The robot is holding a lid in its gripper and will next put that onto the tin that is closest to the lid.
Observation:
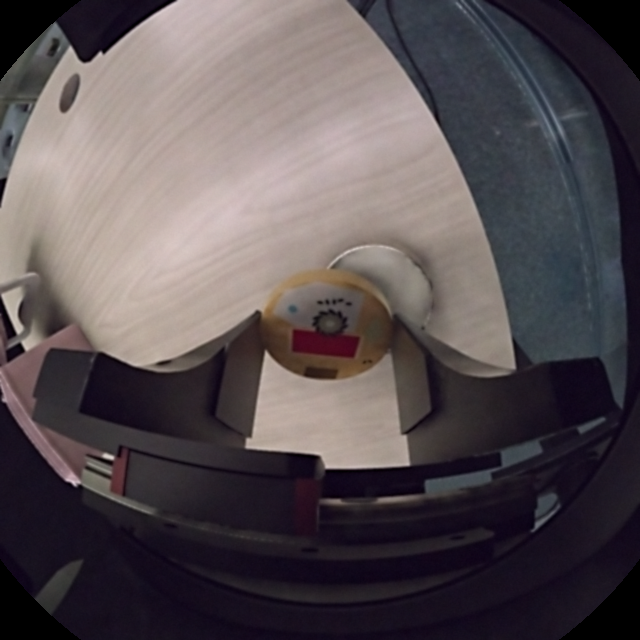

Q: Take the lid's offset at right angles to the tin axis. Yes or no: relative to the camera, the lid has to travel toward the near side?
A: Yes
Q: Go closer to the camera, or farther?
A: Closer.
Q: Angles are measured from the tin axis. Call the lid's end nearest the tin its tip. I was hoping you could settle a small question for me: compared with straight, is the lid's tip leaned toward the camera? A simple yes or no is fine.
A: Yes
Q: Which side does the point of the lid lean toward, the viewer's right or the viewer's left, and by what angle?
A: The viewer's left, 11.4°
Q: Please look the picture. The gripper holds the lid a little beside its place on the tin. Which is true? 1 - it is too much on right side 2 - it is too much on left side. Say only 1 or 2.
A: 2
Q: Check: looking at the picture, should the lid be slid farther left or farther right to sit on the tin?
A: Farther right
